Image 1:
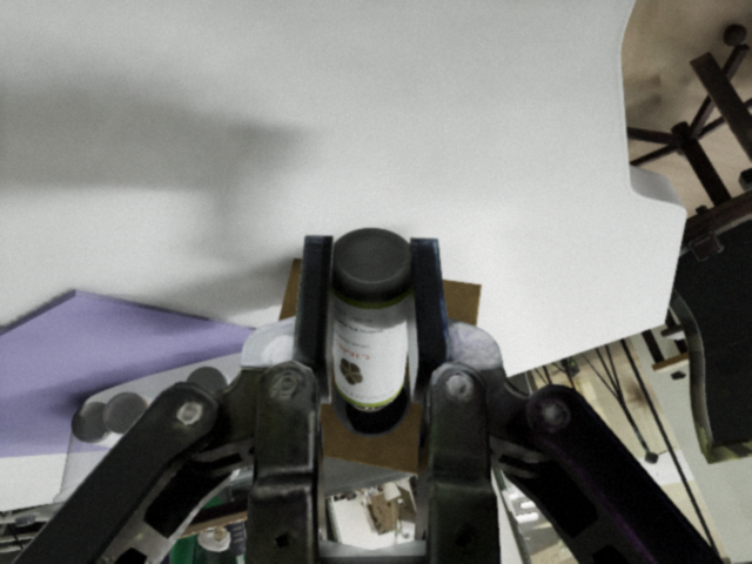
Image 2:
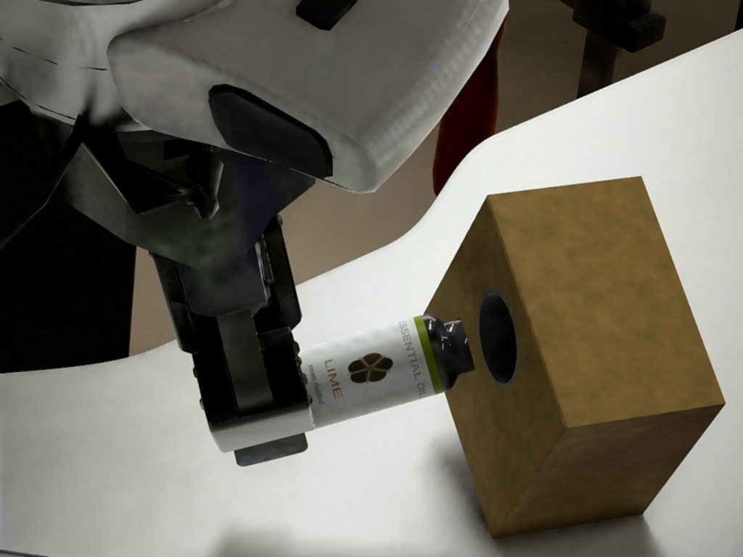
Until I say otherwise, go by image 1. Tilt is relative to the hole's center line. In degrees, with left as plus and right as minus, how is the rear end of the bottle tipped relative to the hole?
-5°

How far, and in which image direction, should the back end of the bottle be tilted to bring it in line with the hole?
5° to the left

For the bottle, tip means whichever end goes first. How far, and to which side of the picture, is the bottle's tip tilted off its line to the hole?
5° to the left

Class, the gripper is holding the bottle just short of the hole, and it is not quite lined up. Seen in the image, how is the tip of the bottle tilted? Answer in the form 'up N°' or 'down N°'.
down 21°
